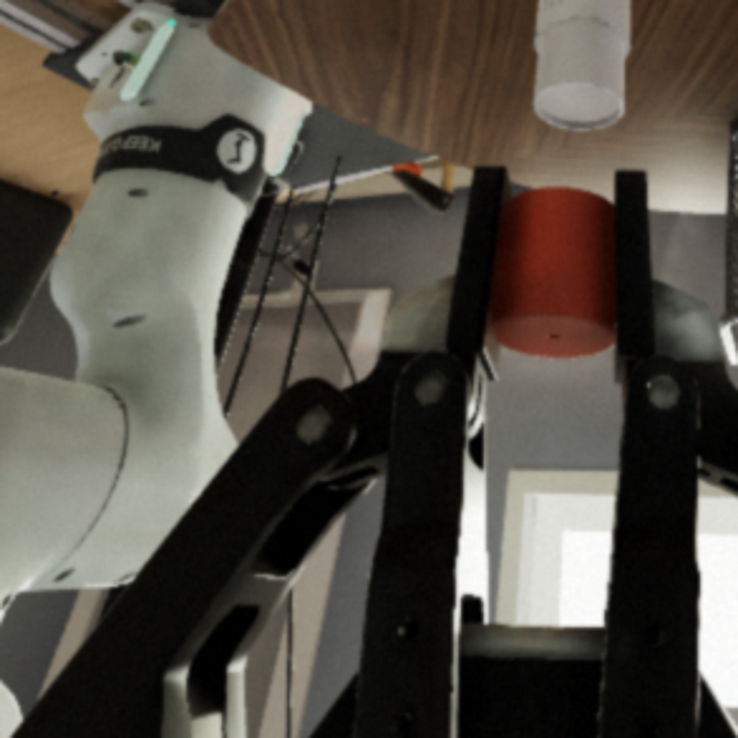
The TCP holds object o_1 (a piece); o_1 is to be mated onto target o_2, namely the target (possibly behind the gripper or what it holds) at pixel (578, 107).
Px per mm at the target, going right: 3.9
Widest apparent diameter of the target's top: 91 px
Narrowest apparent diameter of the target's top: 47 px
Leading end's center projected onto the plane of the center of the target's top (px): (569, 103)
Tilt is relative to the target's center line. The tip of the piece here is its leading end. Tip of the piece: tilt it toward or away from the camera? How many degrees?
Toward, 7°
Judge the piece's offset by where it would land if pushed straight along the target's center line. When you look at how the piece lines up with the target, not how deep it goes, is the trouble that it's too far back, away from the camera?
No
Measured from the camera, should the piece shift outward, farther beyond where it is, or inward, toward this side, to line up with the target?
Outward
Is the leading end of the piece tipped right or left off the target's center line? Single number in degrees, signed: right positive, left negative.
0
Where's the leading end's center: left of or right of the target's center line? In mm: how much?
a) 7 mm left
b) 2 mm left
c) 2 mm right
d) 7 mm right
b
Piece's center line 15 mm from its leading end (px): (557, 283)
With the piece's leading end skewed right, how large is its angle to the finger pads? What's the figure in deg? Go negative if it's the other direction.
1
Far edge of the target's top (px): (577, 130)
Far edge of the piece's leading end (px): (560, 245)
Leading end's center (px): (562, 217)
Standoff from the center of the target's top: 30 mm
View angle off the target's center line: 59°
